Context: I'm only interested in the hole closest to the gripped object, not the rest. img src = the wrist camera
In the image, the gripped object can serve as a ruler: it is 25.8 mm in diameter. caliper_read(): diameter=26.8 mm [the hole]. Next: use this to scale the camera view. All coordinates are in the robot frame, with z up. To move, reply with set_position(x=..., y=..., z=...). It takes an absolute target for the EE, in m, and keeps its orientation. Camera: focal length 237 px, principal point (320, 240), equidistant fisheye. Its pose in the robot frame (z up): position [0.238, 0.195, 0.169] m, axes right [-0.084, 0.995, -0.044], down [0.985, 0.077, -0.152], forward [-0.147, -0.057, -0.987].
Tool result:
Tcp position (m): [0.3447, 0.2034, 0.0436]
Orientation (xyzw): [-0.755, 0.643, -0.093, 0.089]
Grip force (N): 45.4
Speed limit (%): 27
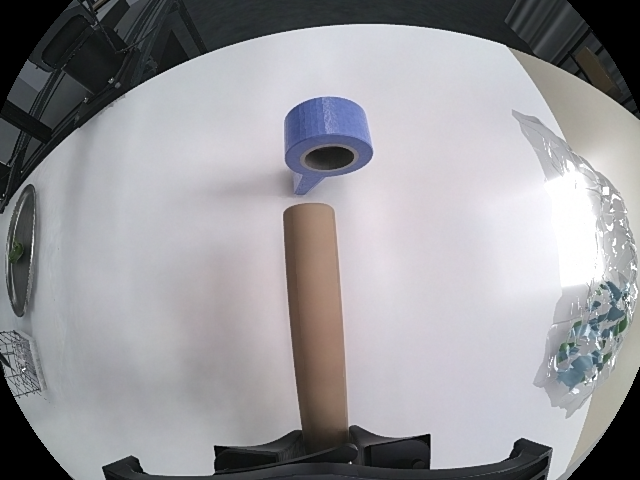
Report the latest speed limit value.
27%
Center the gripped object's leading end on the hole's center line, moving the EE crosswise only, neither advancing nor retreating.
set_position(x=0.3427, y=0.2160, z=0.0429)
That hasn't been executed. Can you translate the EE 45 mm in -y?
set_position(x=0.3447, y=0.1584, z=0.0436)
